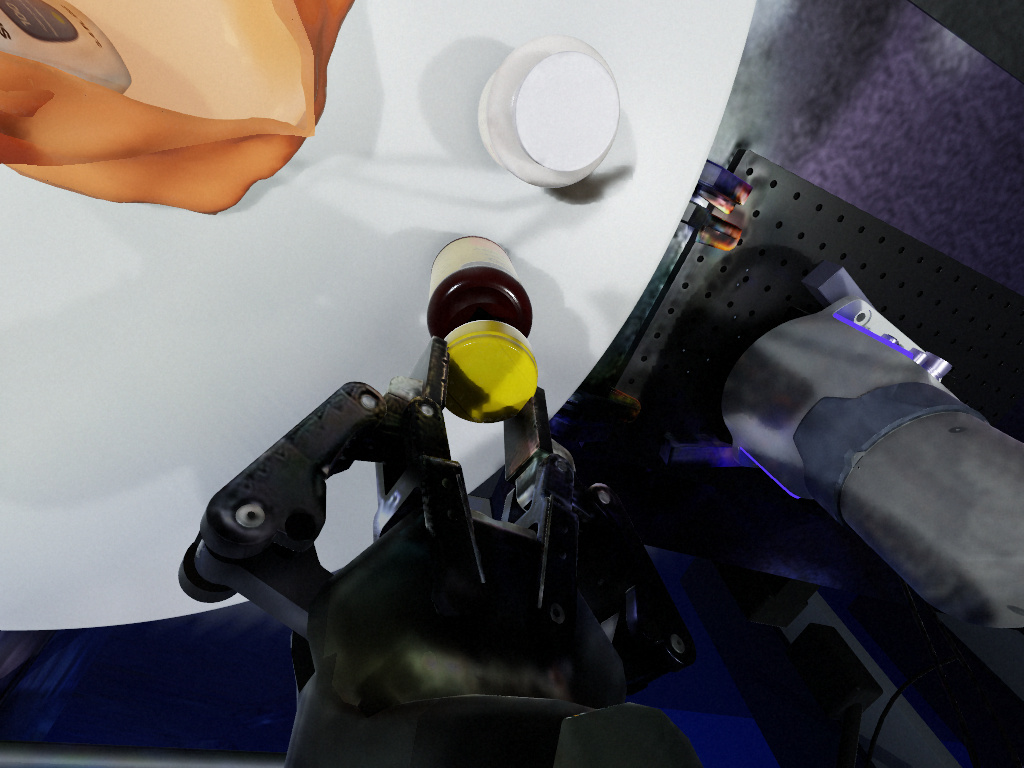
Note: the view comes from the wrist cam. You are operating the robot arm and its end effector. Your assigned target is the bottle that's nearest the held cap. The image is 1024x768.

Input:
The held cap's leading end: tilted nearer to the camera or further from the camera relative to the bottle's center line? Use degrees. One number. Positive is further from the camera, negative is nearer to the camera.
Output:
-6.8

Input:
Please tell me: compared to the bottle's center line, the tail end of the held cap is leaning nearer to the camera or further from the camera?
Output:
Further

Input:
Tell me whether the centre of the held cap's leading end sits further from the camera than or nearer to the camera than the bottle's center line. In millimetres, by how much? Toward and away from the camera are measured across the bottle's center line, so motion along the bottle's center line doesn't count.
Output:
5.4 mm further

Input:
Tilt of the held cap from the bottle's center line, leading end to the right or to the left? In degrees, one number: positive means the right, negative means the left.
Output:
4.2

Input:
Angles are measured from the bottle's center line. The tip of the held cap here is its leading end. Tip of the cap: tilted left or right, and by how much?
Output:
Right by 4.2°

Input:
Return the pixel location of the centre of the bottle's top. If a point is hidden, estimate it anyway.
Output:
[483, 339]

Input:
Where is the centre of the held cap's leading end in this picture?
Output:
[485, 363]

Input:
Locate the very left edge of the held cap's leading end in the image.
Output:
[437, 370]

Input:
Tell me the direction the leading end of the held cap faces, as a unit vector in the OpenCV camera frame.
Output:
[-0.06, -0.56, 0.83]

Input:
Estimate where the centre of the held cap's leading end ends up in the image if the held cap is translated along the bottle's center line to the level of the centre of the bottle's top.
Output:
[483, 351]
